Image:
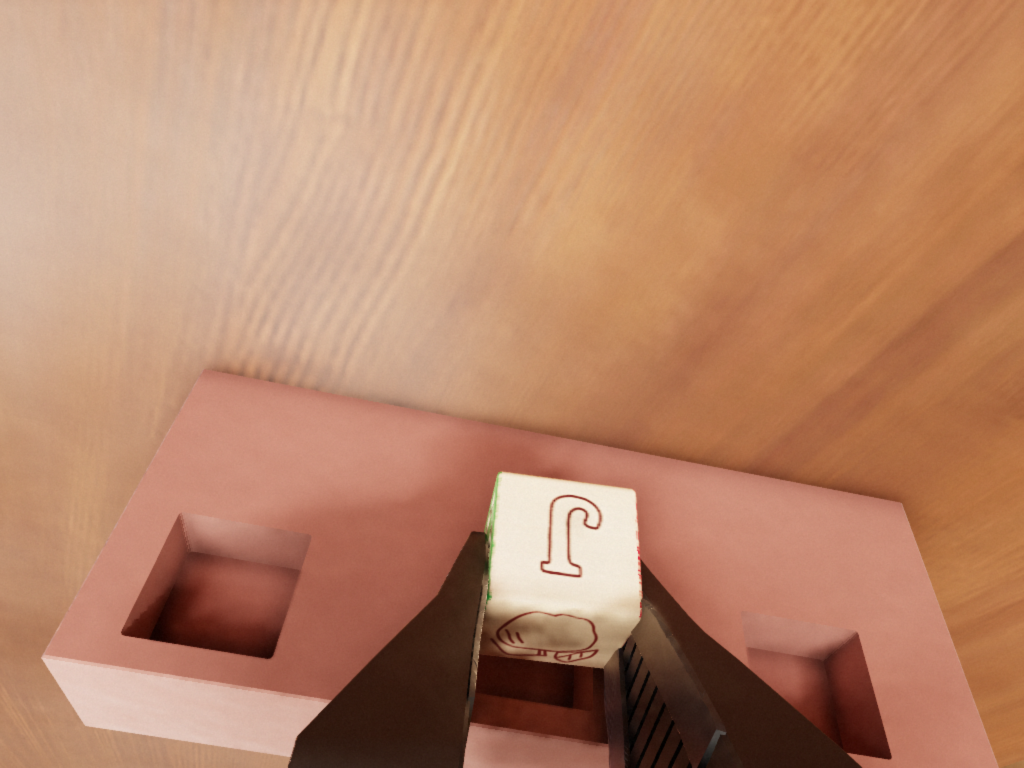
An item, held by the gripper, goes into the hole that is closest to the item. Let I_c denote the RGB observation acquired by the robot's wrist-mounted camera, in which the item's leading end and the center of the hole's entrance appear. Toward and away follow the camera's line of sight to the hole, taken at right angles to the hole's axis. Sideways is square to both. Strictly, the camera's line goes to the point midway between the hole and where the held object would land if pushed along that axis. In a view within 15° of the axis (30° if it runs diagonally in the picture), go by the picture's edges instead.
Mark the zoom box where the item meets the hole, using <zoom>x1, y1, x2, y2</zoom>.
<zoom>350, 438, 680, 768</zoom>
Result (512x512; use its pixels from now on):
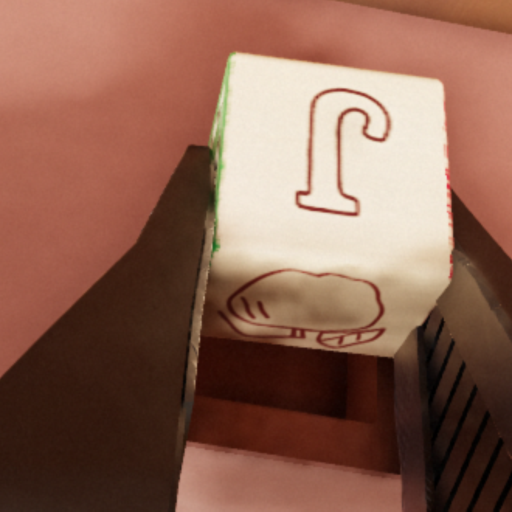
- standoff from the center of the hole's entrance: 3.8 mm
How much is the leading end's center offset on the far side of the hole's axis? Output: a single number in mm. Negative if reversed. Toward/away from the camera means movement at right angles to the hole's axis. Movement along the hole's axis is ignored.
7.1
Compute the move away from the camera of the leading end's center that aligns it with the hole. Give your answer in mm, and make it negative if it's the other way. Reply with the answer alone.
-7.1
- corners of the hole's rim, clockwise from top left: (184, 193), (377, 227), (377, 424), (156, 388)
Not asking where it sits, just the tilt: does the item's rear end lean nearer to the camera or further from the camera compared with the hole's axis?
nearer
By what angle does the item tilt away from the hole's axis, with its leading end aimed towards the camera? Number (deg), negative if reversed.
-4.4
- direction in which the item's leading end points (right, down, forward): [-0.14, 0.64, 0.75]
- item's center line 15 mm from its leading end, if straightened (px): (320, 199)
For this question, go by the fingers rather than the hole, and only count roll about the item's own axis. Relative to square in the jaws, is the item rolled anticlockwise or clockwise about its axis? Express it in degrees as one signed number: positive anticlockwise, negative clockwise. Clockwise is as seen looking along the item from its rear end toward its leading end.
1.0
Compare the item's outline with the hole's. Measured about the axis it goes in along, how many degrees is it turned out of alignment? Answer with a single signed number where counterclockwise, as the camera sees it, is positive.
+1.9 degrees
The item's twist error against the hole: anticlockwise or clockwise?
The twist error is anticlockwise.
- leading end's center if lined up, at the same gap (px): (280, 290)
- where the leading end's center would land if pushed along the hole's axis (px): (292, 262)
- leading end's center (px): (297, 250)
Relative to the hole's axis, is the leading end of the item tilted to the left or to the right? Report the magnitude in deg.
0.9° right
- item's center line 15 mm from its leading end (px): (316, 205)
